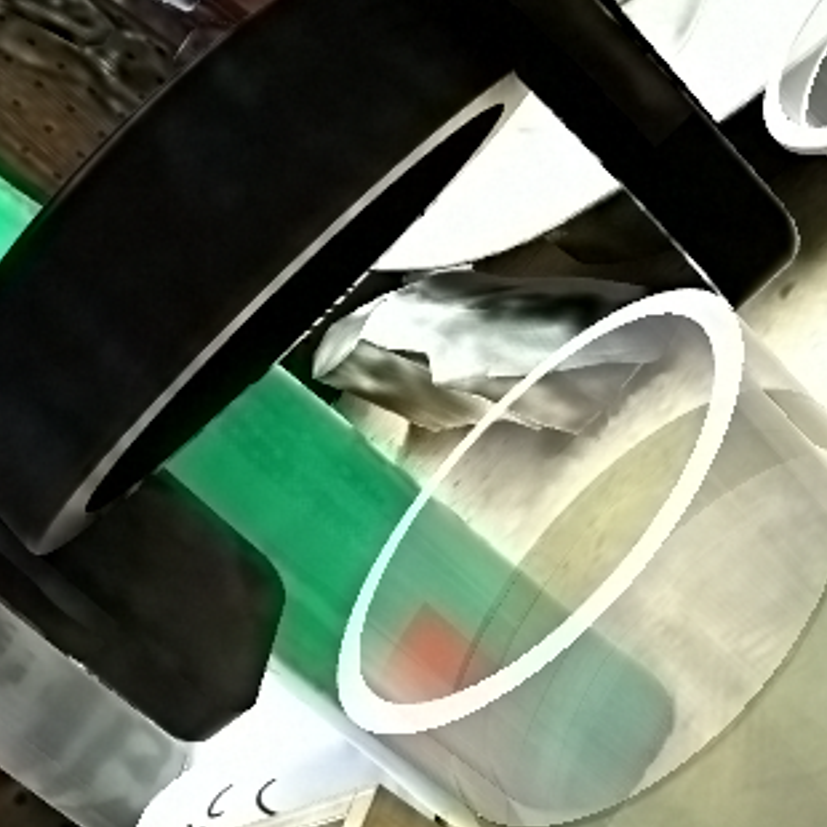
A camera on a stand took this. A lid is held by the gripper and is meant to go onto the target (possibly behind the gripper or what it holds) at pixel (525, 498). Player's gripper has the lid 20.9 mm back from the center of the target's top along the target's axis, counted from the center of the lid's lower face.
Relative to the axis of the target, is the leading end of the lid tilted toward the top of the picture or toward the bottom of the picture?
Down
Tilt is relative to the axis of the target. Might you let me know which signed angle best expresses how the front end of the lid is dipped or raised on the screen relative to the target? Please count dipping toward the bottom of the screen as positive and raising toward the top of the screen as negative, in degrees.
+5°
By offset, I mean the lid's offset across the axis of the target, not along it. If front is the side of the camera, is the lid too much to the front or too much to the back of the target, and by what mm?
Too much to the back, 2.8 mm.
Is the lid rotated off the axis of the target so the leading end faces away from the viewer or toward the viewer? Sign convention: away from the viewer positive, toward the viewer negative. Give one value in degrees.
-12
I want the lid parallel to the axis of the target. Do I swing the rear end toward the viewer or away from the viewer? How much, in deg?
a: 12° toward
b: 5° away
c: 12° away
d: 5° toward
a
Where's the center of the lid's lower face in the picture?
(298, 312)
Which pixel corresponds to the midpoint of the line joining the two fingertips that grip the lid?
(502, 496)
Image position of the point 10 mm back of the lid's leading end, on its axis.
(201, 213)
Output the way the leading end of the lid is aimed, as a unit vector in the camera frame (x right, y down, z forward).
[0.69, 0.72, -0.08]
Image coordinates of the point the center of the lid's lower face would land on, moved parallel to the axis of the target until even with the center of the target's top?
(508, 496)
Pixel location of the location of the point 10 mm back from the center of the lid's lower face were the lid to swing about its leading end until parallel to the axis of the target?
(191, 219)
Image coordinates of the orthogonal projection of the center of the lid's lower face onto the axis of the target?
(309, 308)
